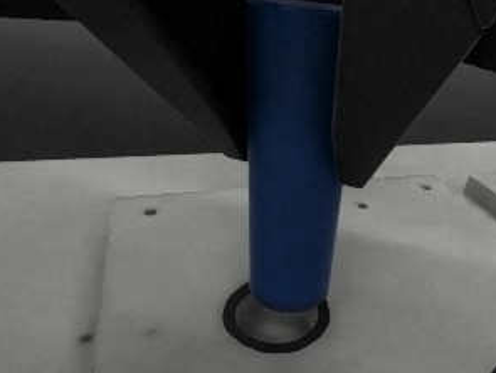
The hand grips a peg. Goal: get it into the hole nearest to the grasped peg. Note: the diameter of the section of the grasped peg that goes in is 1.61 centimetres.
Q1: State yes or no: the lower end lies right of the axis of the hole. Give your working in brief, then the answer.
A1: Lower end at (289, 286), hole at (277, 310)
Gap along the axis ≈ 6.0 mm
Pushed straight in, it lands at (288, 307)
Its miss has a component of 10.2 px right
Scale that way ≈ 4.8 px/mm
Offset = 10.2 / 4.8 = 2.1 mm
Answer: Yes
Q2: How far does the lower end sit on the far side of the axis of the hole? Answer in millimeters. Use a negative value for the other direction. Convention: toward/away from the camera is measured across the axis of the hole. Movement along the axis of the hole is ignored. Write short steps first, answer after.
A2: Lower end at (289, 286), hole at (277, 310)
Gap along the axis ≈ 6.0 mm
Pushed straight in, it lands at (288, 307)
Its miss has a component of 3.6 px away from the camera
Scale that way ≈ 3.46 px/mm
Offset = 3.6 / 3.46 = 1.0 mm
Answer: 1.0
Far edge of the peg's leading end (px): (290, 262)
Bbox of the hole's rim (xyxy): [235, 283, 318, 343]
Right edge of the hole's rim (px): (318, 312)
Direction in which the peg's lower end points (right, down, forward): [-0.11, 0.84, 0.53]
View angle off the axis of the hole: 45°
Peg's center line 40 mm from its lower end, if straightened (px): (305, 81)
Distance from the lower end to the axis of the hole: 2.4 mm
